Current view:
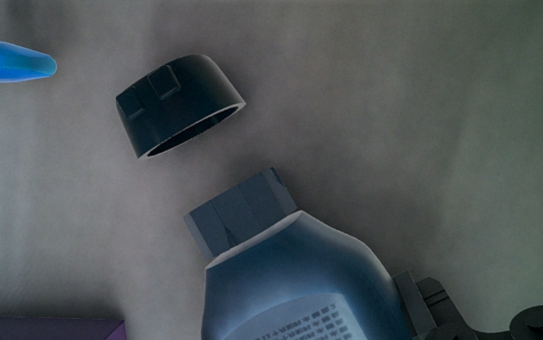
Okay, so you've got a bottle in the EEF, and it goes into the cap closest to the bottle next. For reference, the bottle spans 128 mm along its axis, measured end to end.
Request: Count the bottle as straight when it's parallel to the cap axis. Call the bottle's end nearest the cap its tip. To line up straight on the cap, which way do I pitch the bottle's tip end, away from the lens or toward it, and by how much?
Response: Toward the lens, 7°
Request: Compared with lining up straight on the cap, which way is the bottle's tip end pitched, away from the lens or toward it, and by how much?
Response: Away from the lens, 7°
